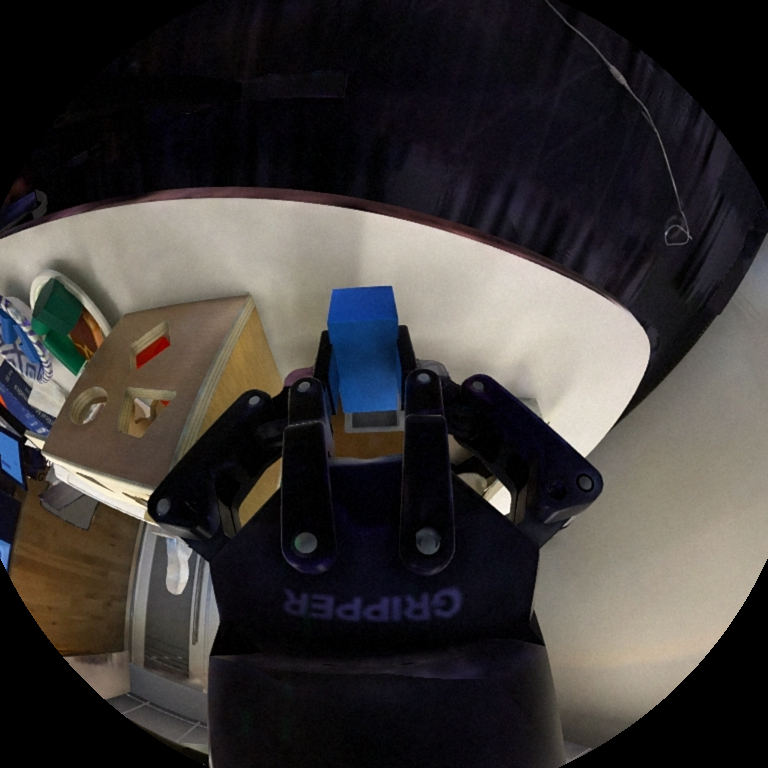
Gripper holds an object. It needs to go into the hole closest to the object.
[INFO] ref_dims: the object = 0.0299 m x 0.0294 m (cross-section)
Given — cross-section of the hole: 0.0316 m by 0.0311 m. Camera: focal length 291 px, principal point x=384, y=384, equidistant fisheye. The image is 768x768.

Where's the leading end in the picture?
x=369, y=391
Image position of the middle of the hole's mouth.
x=373, y=403
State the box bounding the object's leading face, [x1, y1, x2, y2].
[343, 372, 397, 413]
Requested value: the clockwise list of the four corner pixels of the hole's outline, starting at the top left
x=349, y=382, x=396, y=381, x=399, y=426, x=349, y=428
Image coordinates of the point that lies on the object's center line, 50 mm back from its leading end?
x=363, y=319
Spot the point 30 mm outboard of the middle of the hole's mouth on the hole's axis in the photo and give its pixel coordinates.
x=372, y=381
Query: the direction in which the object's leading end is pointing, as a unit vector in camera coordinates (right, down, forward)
[0.02, 0.69, 0.73]
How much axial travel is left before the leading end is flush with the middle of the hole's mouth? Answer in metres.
0.0184 m
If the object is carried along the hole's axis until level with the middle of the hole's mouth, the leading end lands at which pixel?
x=370, y=404
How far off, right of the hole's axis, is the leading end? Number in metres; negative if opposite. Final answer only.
-0.0023
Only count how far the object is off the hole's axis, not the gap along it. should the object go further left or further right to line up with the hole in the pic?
further right
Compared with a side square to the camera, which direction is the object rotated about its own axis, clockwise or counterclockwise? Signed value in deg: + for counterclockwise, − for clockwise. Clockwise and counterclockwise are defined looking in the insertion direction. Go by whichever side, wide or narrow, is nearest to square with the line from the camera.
-2
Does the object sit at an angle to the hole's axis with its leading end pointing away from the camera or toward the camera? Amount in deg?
toward, 16°
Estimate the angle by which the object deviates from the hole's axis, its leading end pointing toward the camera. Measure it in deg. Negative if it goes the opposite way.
16
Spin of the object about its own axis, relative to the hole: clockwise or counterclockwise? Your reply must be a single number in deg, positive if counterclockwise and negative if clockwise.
1
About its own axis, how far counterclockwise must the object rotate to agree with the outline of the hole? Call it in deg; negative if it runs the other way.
-1
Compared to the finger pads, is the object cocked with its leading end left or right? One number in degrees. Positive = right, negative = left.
0
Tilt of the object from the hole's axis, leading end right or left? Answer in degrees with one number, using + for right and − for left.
1
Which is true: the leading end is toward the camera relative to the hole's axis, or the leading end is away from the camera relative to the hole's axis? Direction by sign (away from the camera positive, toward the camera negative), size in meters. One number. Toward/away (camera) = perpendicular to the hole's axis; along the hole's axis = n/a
-0.0004
